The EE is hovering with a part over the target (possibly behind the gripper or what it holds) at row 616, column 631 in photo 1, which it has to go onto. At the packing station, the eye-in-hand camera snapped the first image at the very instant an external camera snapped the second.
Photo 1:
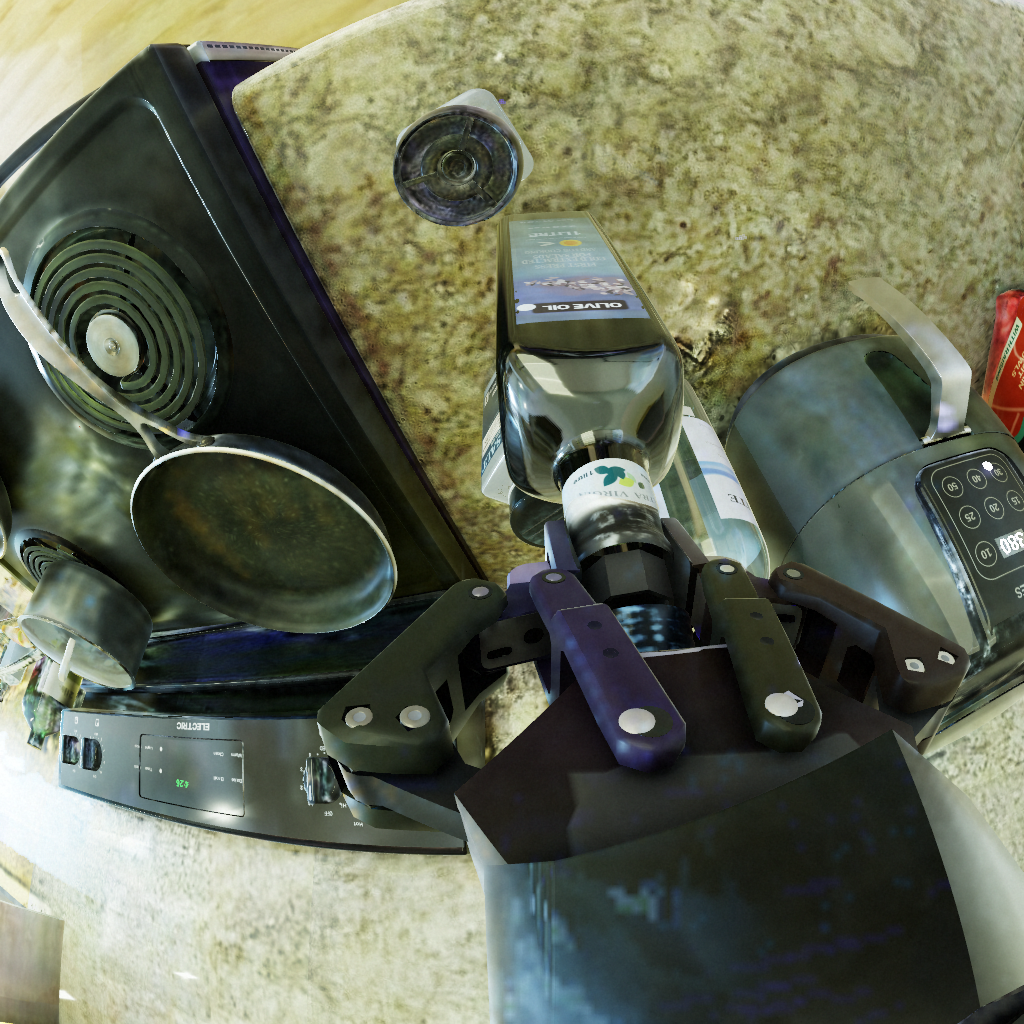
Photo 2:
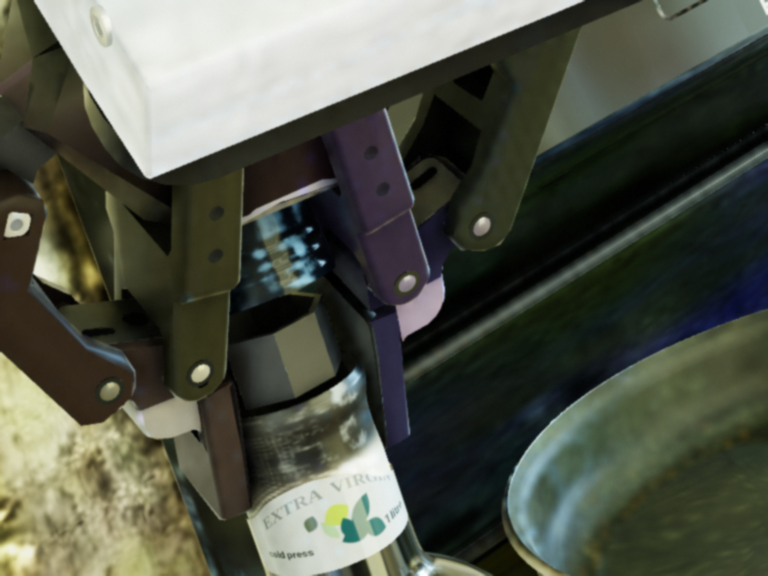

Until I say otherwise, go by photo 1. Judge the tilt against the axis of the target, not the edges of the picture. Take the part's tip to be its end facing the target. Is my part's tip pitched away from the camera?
No.
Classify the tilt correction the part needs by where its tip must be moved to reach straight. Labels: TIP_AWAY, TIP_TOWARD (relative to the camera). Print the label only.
TIP_AWAY
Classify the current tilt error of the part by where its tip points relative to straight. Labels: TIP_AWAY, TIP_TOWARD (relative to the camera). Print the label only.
TIP_TOWARD
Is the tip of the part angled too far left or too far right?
Too far right
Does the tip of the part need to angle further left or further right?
Further left
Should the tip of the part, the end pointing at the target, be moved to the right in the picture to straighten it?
No
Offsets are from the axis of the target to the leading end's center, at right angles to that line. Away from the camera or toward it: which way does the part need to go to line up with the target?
away
